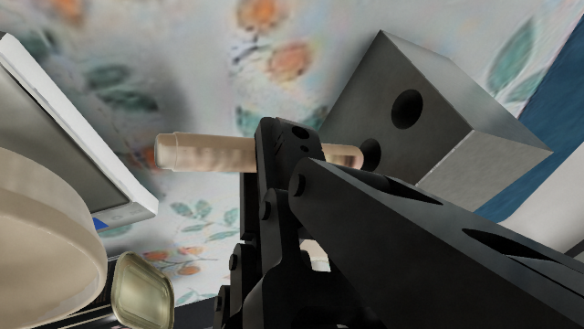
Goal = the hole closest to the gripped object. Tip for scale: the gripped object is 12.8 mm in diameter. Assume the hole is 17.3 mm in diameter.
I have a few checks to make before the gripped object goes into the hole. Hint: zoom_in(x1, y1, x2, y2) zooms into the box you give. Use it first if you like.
zoom_in(300, 90, 420, 210)
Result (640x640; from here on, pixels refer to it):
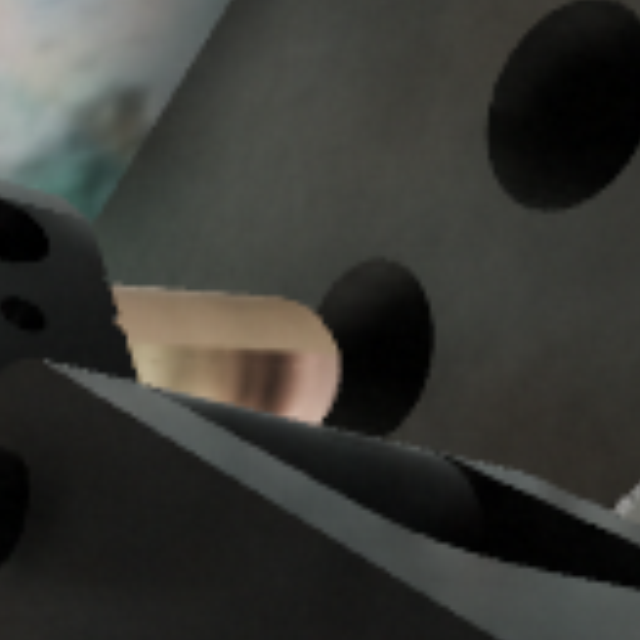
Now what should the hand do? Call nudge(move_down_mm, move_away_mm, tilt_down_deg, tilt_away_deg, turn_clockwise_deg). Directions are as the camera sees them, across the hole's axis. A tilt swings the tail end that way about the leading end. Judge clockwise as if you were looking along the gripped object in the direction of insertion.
nudge(-2.8, 3.8, -5, 6, 0)
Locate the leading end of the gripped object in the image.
[308, 373]
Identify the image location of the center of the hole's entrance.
[365, 351]
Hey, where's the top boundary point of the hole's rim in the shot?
[383, 258]
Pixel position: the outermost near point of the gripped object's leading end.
[352, 380]
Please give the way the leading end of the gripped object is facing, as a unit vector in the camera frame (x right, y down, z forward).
[0.85, 0.03, 0.53]
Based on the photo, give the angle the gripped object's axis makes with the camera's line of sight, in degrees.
45.8 degrees
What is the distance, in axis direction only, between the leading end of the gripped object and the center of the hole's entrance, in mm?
9.0 mm
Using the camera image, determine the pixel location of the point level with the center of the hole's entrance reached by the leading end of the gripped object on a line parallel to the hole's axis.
[388, 386]
